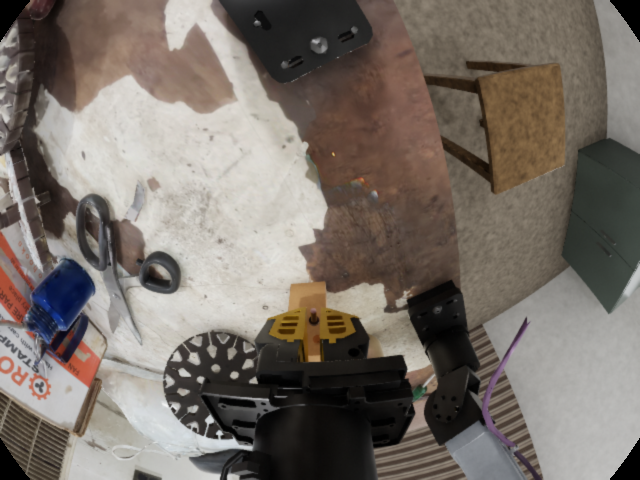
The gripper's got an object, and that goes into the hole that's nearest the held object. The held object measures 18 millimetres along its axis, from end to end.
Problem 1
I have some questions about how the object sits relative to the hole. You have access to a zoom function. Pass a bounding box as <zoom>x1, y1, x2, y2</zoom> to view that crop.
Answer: <zoom>260, 280, 360, 380</zoom>
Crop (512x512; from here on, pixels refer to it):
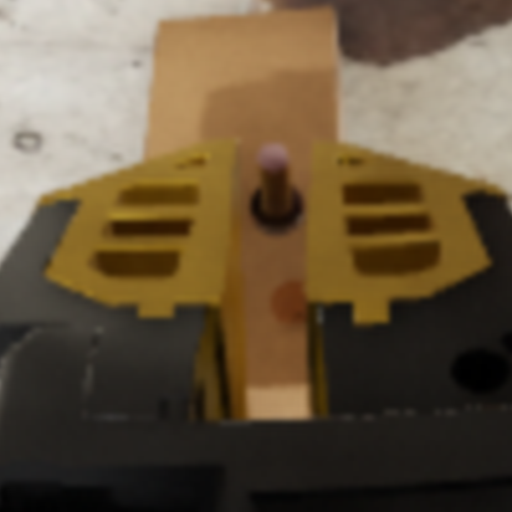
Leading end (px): [277, 212]
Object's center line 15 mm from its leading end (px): [272, 168]
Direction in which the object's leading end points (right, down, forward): [0.02, 0.69, 0.72]
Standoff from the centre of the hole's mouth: 30.5 mm
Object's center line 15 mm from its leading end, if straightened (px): [265, 153]
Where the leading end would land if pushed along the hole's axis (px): [298, 314]
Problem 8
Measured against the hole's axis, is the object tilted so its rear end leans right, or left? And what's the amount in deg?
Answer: Right, 2.4 degrees
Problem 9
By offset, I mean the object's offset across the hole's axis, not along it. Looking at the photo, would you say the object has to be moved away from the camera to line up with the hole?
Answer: Yes
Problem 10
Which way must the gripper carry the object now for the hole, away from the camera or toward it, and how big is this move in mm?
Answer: Away from the camera, 2.6 mm.
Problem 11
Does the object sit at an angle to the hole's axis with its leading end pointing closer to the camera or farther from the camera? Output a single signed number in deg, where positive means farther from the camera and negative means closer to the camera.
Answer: 10.7
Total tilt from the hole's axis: 10.9 degrees
